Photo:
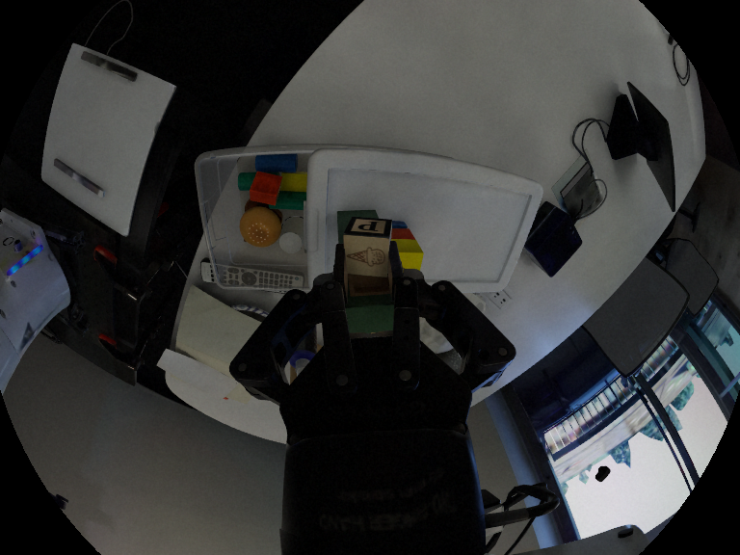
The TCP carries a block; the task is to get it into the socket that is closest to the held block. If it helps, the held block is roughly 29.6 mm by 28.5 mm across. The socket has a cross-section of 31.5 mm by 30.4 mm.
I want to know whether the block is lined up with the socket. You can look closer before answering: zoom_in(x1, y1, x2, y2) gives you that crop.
zoom_in(320, 200, 420, 300)
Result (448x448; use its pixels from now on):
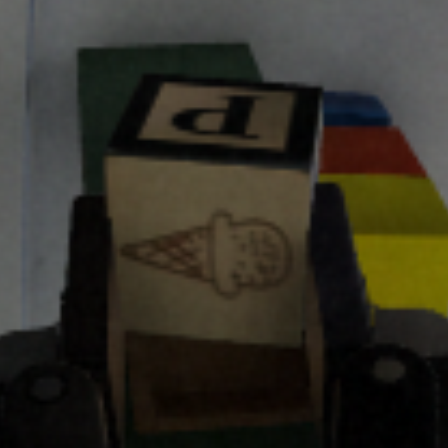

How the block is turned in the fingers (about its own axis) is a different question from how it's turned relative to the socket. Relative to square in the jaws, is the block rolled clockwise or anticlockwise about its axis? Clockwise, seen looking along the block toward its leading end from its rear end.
Clockwise

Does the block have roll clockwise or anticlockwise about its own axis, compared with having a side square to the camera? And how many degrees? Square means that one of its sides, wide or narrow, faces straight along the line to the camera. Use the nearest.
Clockwise, 8°

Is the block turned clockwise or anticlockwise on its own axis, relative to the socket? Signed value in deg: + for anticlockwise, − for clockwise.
-16

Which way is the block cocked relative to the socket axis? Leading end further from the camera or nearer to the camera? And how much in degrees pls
0°

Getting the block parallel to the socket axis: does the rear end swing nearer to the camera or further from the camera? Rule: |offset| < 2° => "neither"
neither

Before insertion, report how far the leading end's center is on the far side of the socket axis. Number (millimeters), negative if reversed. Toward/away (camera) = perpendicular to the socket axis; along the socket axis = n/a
-0.2

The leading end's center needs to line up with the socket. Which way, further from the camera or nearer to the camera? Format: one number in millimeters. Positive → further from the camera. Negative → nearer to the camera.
0.2
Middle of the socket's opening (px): (240, 356)
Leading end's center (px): (217, 290)
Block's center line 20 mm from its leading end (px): (220, 180)
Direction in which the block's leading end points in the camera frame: [-0.02, 0.81, 0.58]
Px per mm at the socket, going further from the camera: 3.5
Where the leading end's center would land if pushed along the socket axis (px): (216, 356)
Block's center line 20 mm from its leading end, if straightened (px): (220, 179)
